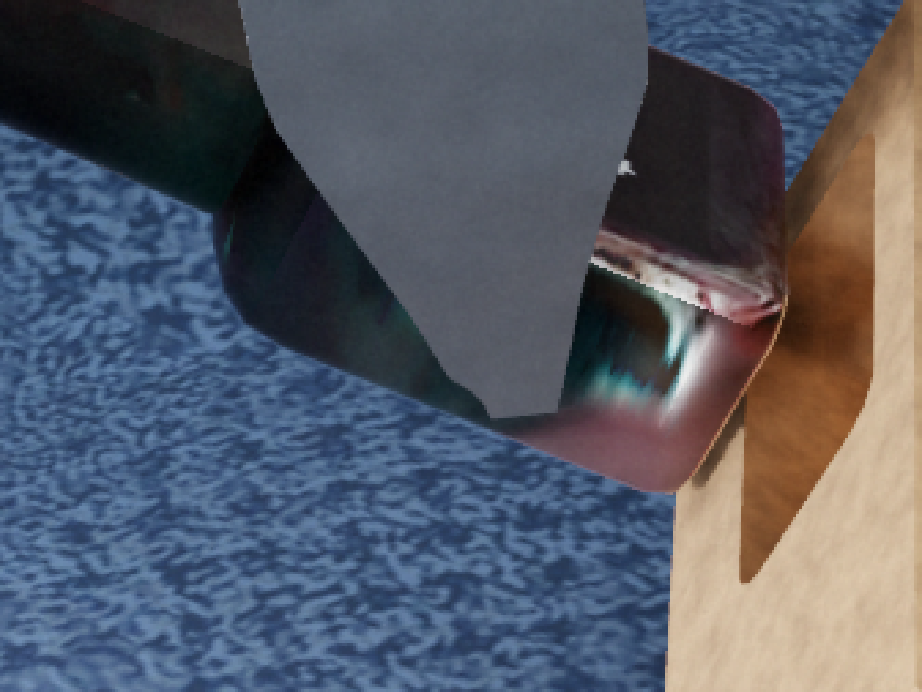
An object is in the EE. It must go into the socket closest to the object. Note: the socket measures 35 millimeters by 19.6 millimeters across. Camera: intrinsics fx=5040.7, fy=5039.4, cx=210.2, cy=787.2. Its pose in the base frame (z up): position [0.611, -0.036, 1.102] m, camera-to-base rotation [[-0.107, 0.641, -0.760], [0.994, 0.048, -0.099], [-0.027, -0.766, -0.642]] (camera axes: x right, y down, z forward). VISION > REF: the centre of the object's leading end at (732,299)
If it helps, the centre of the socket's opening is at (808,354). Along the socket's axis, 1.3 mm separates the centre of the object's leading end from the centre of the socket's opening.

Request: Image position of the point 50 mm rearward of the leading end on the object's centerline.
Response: (108,45)
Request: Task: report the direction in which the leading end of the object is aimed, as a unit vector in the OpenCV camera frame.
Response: [0.92, 0.35, 0.19]
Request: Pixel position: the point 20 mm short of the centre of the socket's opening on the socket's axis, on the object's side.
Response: (549,243)
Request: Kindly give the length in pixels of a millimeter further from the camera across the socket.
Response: 3.6
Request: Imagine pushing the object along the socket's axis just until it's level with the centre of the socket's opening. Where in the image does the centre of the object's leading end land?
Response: (748,306)
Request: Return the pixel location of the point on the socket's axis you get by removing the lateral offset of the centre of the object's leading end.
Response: (791,347)
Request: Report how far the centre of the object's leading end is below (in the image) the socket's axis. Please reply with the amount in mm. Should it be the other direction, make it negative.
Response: -1.4
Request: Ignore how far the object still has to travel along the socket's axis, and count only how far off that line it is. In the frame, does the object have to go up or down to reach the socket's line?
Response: It has to go down in the frame.
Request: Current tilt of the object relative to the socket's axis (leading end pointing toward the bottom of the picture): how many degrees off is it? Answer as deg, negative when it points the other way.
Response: -0.9
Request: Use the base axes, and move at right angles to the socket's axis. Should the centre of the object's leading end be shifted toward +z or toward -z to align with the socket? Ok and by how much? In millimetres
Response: +z, 9.2 mm
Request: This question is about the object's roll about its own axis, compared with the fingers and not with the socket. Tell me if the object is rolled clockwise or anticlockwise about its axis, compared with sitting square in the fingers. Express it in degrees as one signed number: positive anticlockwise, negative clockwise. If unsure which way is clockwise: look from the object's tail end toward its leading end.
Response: 0.3
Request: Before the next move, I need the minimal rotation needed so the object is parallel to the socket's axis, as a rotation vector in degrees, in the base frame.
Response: [0, 0, -1]
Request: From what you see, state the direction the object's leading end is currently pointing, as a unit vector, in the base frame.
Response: [-0.02, 0.91, -0.41]
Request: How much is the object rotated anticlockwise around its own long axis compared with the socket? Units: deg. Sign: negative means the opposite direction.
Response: 2.0
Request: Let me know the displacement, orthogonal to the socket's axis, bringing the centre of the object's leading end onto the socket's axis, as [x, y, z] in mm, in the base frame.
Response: [19.0, 4.3, 9.2]
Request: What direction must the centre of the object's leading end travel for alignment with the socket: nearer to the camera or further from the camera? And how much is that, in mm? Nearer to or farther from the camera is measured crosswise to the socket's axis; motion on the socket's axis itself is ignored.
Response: Nearer, 21.5 mm
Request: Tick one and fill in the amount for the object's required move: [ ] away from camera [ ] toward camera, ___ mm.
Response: Toward camera, 21.5 mm
